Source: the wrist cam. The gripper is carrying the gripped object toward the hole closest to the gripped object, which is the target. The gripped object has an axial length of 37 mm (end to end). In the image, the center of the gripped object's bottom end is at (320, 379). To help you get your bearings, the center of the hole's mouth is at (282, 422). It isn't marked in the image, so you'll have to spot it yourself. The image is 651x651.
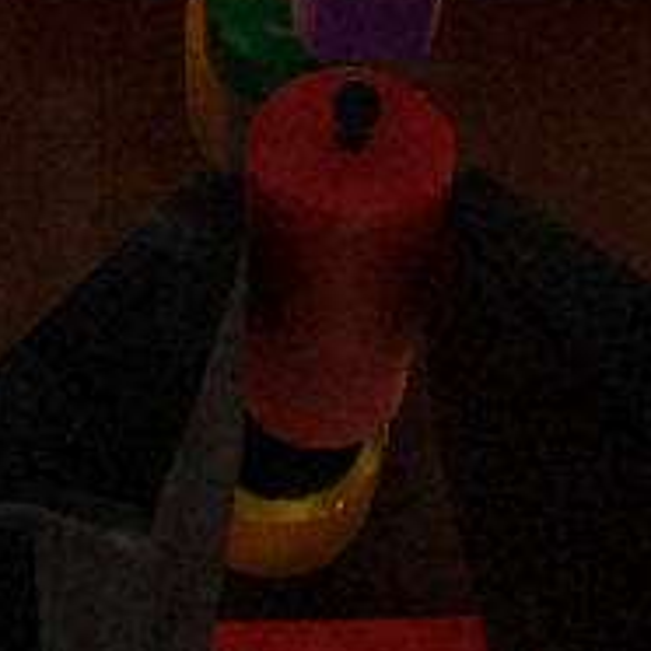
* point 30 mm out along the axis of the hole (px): (298, 274)
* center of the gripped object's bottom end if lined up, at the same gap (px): (290, 347)
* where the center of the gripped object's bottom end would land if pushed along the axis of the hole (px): (309, 451)

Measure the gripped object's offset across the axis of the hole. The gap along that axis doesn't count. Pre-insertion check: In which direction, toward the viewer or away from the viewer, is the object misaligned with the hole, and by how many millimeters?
Toward the viewer, 2.6 mm

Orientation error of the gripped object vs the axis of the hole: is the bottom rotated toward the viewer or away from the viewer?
toward

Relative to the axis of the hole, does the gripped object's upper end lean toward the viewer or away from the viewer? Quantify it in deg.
away, 6 deg

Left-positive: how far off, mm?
-2.8 mm

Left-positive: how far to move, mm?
2.8 mm
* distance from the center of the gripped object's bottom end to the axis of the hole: 3.8 mm
